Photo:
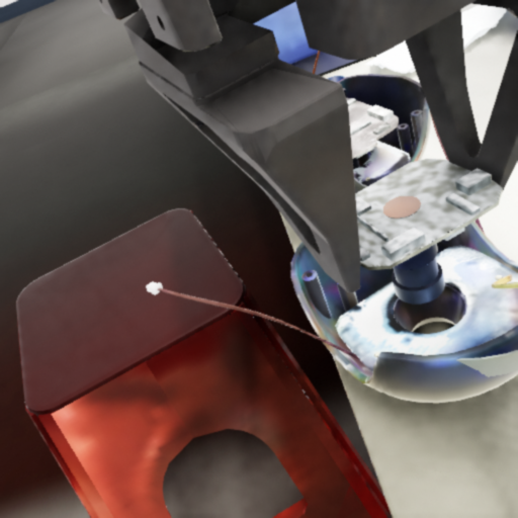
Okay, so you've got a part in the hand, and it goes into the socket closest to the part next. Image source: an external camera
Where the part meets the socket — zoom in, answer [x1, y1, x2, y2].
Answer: [288, 180, 518, 410]
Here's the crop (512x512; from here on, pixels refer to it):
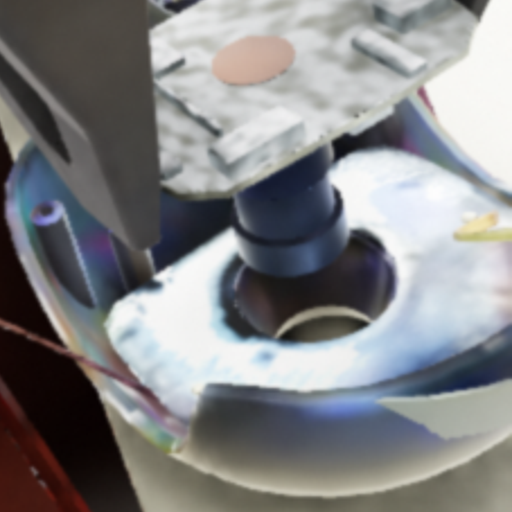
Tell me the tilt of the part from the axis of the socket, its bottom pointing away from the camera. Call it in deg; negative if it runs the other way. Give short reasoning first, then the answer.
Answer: If it were straight, the part would be seen about 47° from end-on
It's seen about 48° from end-on
Its upper end leans 48 - 47 = 1° away from the camera, so its bottom points toward the camera
Final answer: -1
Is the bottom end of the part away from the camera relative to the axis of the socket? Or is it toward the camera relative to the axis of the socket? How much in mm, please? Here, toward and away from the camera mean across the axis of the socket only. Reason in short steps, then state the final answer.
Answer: Bottom at x=293, y=240, socket at x=314, y=281
Gap along the axis ≈ 6.2 mm
Pushed straight in, it lands at x=299, y=269
Its miss has a component of 14.4 px away from the camera
Scale that way ≈ 4.72 px/mm
Offset = 14.4 / 4.72 = 3.1 mm
Final answer: Away, 3.1 mm
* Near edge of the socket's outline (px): x=326, y=340
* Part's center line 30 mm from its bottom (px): x=257, y=80
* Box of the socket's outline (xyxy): [233, 226, 398, 341]
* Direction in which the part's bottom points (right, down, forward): [0.32, 0.75, 0.57]
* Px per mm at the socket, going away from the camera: 4.8
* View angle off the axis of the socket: 45°
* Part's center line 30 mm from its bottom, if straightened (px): x=259, y=81
